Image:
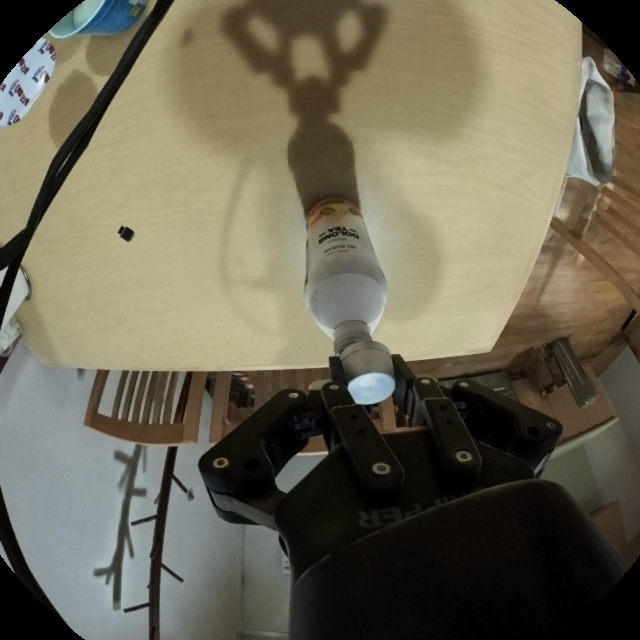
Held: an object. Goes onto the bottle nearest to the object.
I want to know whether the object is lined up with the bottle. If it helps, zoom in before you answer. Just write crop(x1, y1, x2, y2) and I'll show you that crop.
crop(300, 320, 400, 420)
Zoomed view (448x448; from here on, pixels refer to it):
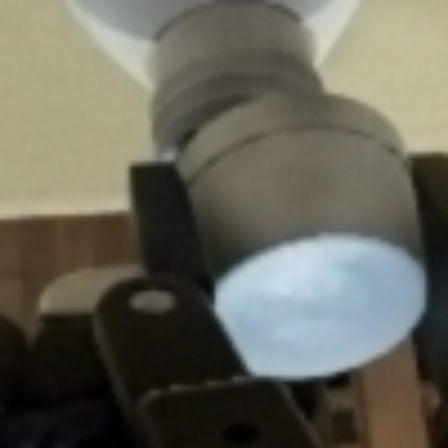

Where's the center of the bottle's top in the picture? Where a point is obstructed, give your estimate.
[246, 167]

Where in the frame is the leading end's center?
[289, 180]

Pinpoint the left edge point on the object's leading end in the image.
[171, 200]

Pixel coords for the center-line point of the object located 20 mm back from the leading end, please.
[311, 293]

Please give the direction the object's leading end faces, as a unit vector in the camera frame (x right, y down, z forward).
[-0.02, -0.60, 0.80]

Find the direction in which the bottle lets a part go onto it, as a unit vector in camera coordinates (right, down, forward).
[-0.02, -0.71, 0.70]

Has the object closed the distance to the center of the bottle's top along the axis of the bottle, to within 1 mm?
No

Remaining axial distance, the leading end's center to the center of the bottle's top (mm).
8 mm

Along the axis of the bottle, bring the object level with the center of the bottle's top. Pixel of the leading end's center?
[282, 134]

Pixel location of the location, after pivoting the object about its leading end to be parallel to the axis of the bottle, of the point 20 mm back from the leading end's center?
[308, 306]

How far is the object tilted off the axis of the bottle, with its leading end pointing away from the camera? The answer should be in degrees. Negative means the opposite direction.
+8

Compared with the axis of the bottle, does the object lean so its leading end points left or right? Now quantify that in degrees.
Left, 2 degrees

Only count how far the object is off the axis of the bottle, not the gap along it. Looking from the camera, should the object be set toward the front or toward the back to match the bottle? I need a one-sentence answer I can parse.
It should be set toward the back.
